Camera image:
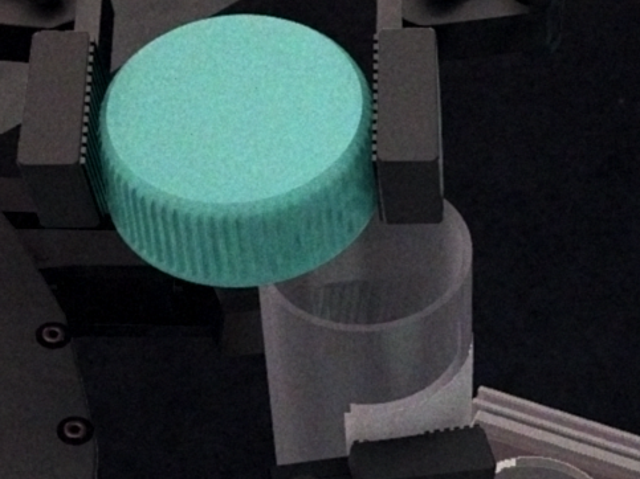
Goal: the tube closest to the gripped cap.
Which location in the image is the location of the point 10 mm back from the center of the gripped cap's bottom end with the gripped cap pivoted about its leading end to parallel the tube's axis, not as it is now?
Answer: x=239, y=123

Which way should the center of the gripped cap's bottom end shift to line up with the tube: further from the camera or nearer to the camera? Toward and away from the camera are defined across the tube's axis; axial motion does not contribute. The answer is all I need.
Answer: Further

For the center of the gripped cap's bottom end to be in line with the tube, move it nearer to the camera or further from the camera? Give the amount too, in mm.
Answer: Further, 1.1 mm

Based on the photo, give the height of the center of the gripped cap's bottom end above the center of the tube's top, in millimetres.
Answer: 15.5 mm

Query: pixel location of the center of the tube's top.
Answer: x=364, y=249

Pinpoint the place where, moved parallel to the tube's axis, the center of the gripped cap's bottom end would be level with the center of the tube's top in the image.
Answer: x=254, y=265

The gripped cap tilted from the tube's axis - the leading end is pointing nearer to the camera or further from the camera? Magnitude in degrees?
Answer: Further, 3°

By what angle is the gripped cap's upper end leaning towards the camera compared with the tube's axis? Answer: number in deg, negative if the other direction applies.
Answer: 3

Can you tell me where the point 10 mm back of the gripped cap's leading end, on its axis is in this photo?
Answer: x=237, y=127

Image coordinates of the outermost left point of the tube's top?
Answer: x=255, y=258

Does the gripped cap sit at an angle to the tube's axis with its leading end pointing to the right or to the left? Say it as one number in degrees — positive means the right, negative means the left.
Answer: 1
